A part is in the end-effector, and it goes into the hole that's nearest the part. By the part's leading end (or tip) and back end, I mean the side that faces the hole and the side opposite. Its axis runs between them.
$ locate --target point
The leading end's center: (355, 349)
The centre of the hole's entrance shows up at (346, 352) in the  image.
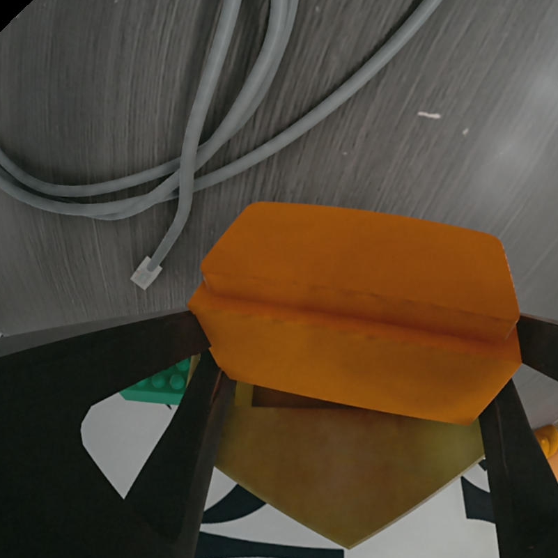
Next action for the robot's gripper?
Swing the part's back end 3 deg to the right and 10 deg toward the viewer, pivoting on its leading end. Roll it 13 deg anticlockwise, as seen from its back end. Move the part 2.3 mm to the left and 3.9 mm away from the viewer. Then slide it straight in.

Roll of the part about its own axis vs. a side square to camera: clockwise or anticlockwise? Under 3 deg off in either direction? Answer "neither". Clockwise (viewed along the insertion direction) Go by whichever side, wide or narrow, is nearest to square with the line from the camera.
clockwise

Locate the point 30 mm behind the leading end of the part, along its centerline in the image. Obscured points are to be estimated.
(362, 262)

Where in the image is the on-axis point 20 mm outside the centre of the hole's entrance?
(351, 318)

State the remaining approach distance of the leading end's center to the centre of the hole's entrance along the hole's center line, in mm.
10.8 mm

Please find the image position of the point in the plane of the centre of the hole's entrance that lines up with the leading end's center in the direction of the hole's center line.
(352, 364)
